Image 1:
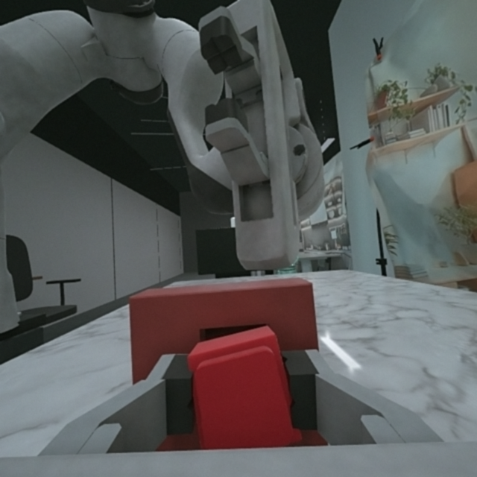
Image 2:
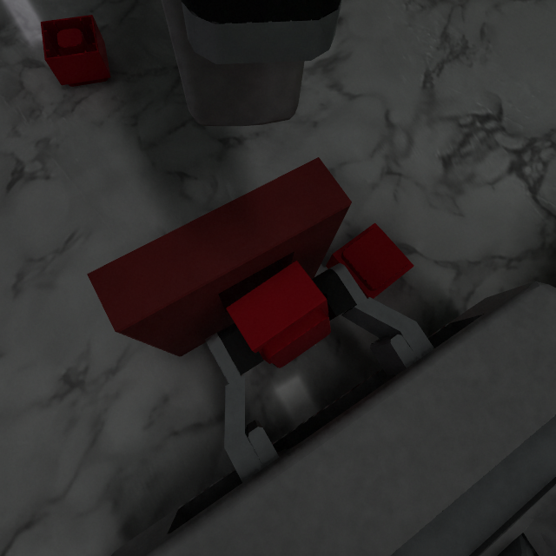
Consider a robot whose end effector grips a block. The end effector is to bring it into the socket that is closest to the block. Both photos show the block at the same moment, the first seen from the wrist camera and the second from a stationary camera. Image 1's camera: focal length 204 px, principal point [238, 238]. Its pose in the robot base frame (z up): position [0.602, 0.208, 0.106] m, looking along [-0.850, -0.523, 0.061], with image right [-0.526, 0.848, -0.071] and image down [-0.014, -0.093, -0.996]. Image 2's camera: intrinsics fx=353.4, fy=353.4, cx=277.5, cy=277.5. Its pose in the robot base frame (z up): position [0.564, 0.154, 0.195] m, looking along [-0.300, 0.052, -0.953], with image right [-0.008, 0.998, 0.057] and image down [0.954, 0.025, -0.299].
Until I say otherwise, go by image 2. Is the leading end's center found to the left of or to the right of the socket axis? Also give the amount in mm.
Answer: Right, 1.5 mm
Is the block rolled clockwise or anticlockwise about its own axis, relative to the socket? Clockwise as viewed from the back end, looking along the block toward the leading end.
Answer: Anticlockwise
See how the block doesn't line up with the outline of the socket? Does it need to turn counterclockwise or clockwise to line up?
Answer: clockwise
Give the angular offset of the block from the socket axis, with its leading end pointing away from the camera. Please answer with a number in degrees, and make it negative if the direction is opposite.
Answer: +10.7
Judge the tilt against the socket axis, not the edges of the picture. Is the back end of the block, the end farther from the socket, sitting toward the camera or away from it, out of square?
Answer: Toward the camera
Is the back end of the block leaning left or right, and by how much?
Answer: Right, 2.6°
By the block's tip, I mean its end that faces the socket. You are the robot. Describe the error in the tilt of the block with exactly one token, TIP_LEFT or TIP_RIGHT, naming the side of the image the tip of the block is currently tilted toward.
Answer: TIP_LEFT
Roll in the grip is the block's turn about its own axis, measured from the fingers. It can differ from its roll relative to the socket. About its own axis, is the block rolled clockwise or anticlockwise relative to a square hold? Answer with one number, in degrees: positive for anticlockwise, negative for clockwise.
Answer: +11.1
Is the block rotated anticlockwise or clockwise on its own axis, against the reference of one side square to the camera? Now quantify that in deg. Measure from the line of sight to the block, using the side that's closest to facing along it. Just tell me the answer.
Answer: Clockwise, 1.3°
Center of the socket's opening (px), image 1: [237, 362]
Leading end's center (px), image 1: [241, 374]
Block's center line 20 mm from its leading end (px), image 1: [242, 398]
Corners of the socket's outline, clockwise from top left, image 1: [199, 329], [269, 323], [275, 396], [203, 402]
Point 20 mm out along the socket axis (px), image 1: [236, 393]
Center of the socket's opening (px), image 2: [257, 284]
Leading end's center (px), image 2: [269, 297]
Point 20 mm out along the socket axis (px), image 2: [283, 326]
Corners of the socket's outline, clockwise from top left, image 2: [218, 293], [294, 251], [287, 276], [226, 312]
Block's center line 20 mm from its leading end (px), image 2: [296, 336]
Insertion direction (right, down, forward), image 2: [-0.52, -0.82, 0.23]
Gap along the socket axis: 7.0 mm
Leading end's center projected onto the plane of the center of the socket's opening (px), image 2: [260, 283]
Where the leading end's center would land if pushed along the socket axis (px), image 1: [240, 364]
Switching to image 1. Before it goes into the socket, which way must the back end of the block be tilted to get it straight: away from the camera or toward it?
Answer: The back end must be tilted 11.0° away from the camera.
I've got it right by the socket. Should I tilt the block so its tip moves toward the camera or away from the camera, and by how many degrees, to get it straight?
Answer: Tip toward the camera, 11.0°
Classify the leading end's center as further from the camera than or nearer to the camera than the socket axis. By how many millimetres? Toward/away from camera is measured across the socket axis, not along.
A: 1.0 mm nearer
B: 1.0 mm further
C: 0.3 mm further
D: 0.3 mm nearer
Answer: B
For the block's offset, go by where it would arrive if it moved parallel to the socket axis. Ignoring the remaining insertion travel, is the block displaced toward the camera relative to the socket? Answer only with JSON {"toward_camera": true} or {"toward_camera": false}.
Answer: {"toward_camera": false}
